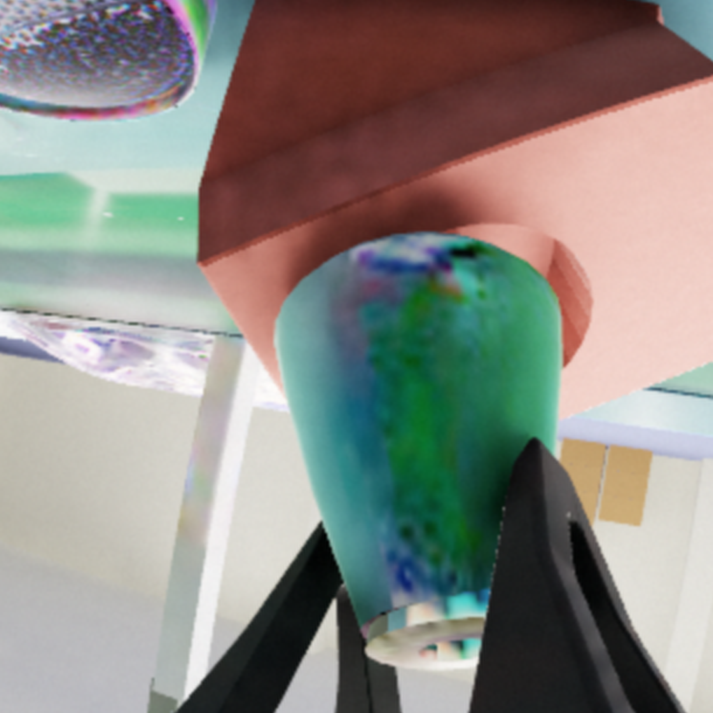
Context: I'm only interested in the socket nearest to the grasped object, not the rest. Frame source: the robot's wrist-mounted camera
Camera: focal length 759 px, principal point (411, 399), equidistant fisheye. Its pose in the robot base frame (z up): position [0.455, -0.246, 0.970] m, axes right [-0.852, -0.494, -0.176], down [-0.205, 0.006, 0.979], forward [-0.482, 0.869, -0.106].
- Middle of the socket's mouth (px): (469, 334)
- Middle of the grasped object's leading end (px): (417, 325)
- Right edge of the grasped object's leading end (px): (548, 297)
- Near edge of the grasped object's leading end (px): (375, 233)
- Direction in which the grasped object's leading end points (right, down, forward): [-0.07, -0.82, 0.57]
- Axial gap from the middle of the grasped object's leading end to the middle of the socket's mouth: 8 mm
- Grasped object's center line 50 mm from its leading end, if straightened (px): (477, 507)
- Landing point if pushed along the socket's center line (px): (409, 302)
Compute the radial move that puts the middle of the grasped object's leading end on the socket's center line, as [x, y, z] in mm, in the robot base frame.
[-19.2, 2.6, 2.4]
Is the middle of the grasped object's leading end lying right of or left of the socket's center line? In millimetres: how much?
Left, 11 mm
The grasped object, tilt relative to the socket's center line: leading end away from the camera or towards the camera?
Towards
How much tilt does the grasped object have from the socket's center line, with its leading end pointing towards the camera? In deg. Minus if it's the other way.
6
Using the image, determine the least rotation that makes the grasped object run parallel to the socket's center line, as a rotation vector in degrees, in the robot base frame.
[12, -2, -2]
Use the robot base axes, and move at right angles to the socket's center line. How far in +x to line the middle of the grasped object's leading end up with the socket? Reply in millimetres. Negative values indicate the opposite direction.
-19
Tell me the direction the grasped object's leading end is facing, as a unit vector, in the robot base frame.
[-0.05, 0.52, -0.85]
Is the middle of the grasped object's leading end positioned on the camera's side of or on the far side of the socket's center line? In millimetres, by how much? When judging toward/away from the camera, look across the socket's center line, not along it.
Camera's side, 16 mm
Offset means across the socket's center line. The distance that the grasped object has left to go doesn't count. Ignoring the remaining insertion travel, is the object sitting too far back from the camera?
No.
